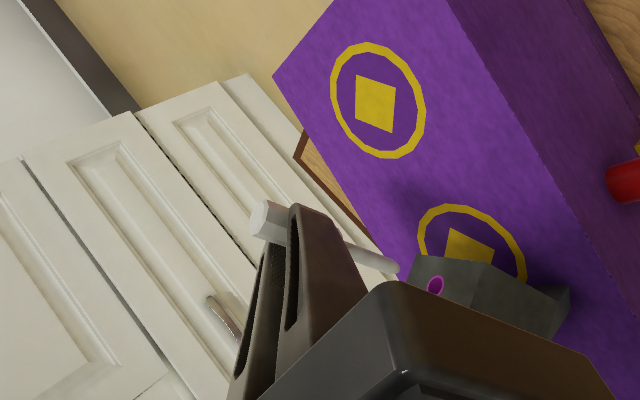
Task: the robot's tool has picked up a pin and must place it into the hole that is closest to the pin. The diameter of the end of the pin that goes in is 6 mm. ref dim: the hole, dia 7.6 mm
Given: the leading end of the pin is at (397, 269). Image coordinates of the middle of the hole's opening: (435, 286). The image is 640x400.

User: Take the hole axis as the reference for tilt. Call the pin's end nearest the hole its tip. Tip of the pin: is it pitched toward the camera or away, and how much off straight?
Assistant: Away, 6.7°

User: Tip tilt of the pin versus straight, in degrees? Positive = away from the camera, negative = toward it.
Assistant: +6.7°

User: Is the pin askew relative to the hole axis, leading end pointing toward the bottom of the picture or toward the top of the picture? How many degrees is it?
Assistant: 4.6° up

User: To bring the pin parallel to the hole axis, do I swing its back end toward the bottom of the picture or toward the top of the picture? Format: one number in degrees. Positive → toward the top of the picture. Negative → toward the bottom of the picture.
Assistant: 4.6

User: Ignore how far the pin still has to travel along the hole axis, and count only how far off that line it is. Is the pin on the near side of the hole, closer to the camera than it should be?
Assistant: No

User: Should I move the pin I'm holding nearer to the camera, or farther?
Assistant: I should move it nearer.

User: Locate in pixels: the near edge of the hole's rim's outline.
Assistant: (440, 289)

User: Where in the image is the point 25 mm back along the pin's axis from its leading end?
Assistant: (347, 250)

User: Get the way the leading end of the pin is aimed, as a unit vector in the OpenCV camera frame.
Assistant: [0.82, 0.35, 0.46]

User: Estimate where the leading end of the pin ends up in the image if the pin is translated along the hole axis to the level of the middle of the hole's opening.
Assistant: (424, 282)

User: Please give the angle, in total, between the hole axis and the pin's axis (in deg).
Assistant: 8.1
